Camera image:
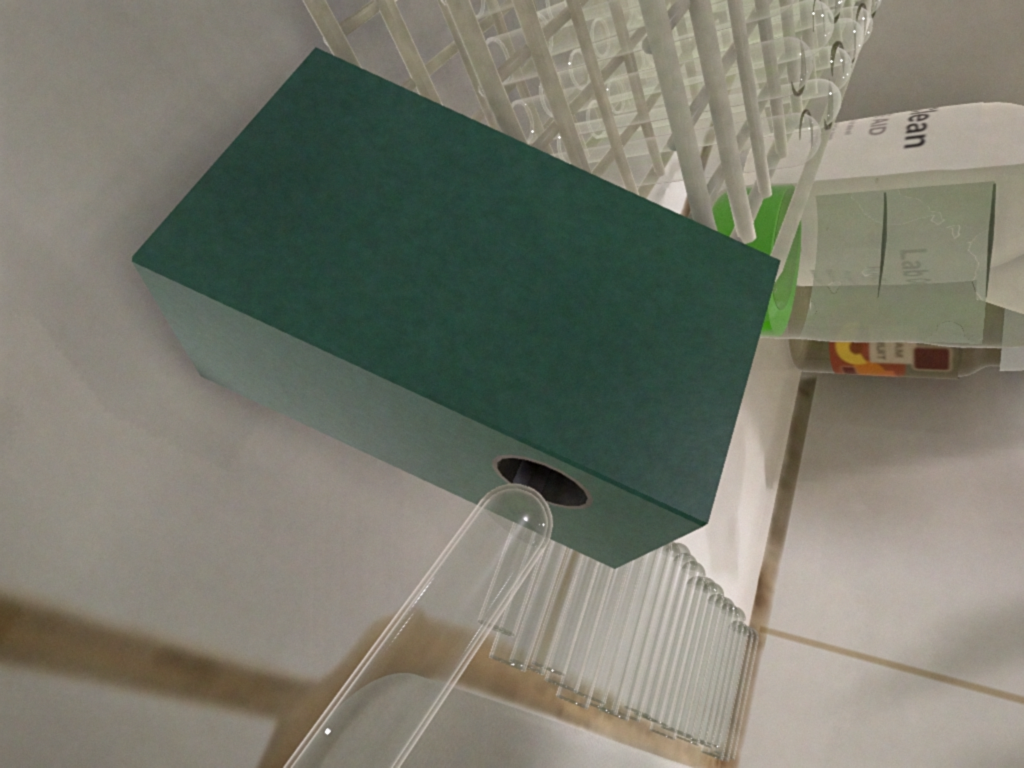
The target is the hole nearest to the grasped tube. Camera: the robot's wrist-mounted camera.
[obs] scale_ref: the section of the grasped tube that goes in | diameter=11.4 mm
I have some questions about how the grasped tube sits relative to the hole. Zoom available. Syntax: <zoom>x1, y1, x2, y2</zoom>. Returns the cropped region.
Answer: <zoom>210, 268, 710, 768</zoom>
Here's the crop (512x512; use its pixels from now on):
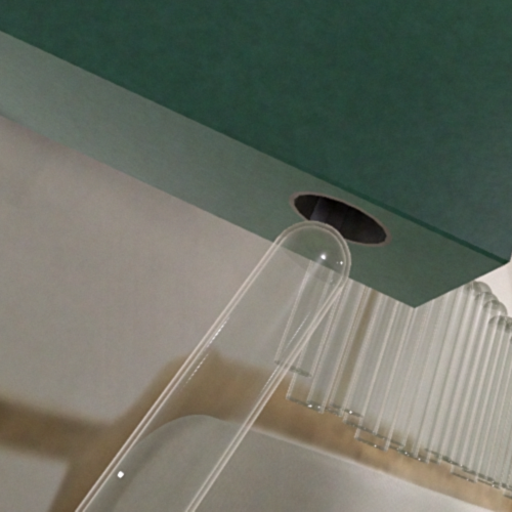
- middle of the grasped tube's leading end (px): (332, 229)
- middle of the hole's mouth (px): (339, 220)
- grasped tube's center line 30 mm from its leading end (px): (200, 418)
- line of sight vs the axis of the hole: 71°
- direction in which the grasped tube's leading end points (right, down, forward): [0.57, -0.72, 0.41]
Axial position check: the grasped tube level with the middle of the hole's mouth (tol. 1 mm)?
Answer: yes
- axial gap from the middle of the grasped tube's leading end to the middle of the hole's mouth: 0.001 m
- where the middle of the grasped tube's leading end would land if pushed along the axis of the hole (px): (334, 226)
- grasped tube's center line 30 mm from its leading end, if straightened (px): (243, 445)
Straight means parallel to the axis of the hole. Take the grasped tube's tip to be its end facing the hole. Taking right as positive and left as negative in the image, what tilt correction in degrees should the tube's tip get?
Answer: -12°
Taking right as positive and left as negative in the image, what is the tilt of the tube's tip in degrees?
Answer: 12°
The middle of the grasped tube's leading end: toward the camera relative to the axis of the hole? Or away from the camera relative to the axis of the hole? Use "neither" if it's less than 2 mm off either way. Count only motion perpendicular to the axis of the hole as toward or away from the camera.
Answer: away
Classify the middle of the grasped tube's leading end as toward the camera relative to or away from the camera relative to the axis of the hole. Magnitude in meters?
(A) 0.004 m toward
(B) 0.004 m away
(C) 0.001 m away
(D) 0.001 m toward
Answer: B
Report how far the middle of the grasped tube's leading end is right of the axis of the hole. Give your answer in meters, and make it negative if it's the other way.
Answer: 0.000
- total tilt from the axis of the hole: 12°
